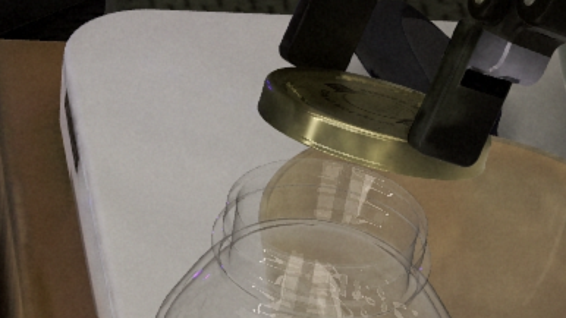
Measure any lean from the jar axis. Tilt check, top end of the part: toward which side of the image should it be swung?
Left
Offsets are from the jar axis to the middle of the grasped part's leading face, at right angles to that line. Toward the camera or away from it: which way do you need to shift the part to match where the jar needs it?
Toward
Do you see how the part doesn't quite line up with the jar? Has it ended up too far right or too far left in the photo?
It's ended up too far right.
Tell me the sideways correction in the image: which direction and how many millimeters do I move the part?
Left, 7.9 mm
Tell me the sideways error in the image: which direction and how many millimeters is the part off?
Right, 7.9 mm
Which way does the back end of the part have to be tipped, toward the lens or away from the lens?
Toward the lens
